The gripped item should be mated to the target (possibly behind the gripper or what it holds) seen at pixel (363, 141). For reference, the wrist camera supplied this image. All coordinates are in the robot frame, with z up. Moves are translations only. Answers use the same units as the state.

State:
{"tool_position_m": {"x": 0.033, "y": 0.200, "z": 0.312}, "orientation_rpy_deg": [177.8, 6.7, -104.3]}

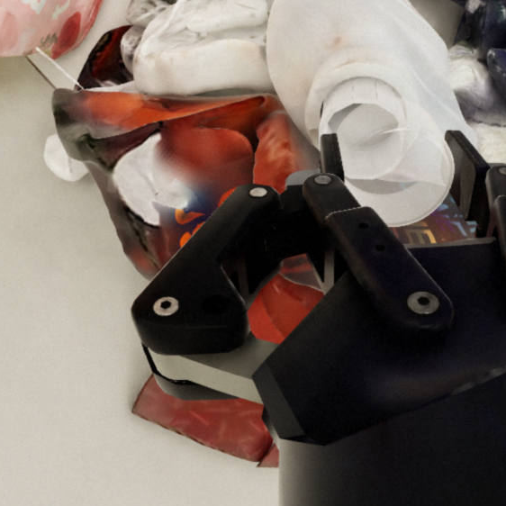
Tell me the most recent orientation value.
[177.8, 6.7, -104.3]
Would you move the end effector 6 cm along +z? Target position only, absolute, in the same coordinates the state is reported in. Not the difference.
{"x": 0.033, "y": 0.200, "z": 0.372}
